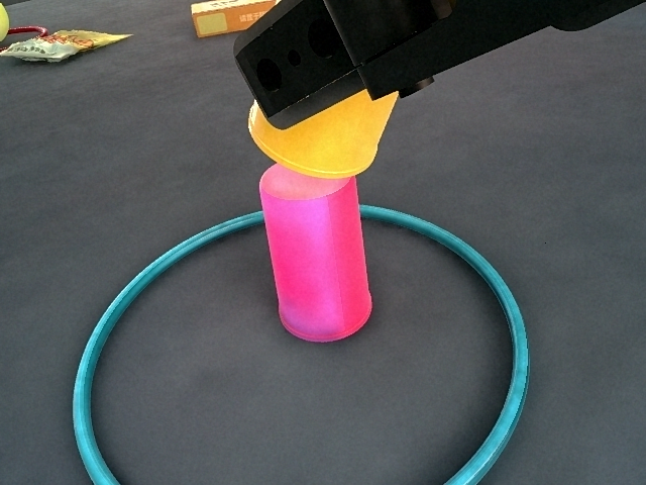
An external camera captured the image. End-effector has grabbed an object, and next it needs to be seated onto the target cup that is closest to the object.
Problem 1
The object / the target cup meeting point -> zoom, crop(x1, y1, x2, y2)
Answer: crop(200, 10, 420, 230)
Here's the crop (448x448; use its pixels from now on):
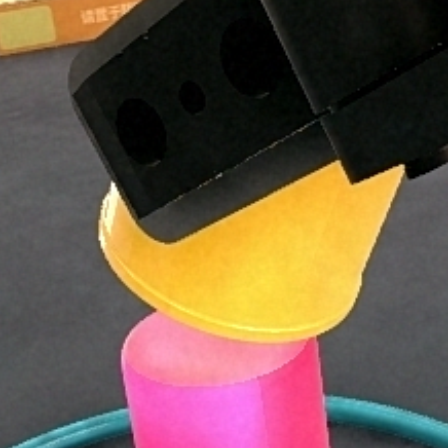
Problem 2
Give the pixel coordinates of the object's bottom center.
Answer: (231, 252)
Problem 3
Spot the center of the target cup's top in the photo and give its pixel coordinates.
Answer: (216, 332)
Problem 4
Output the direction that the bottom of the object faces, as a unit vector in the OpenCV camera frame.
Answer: [-0.26, 0.64, 0.72]
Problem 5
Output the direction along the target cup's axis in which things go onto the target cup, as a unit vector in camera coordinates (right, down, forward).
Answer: [0.11, 0.79, 0.60]
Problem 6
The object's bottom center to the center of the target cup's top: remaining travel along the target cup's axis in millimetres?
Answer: 10.0 mm
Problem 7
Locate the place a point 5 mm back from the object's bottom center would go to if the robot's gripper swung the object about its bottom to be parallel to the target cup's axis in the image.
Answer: (226, 218)
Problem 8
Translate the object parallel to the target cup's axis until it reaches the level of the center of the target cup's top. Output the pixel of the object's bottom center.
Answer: (239, 315)
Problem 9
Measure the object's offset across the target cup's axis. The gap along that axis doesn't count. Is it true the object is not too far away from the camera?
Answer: No
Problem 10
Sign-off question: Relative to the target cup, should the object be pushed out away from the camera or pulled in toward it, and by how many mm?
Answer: In toward the camera, 4.1 mm
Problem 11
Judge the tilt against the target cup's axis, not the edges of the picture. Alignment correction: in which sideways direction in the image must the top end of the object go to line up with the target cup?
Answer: Left
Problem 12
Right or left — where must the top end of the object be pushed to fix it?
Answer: It must be pushed to the left.
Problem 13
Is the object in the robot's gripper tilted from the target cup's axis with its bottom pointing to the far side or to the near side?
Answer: Far side
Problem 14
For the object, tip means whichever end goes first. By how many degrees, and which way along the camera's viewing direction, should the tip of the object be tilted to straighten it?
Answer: 13° toward the camera
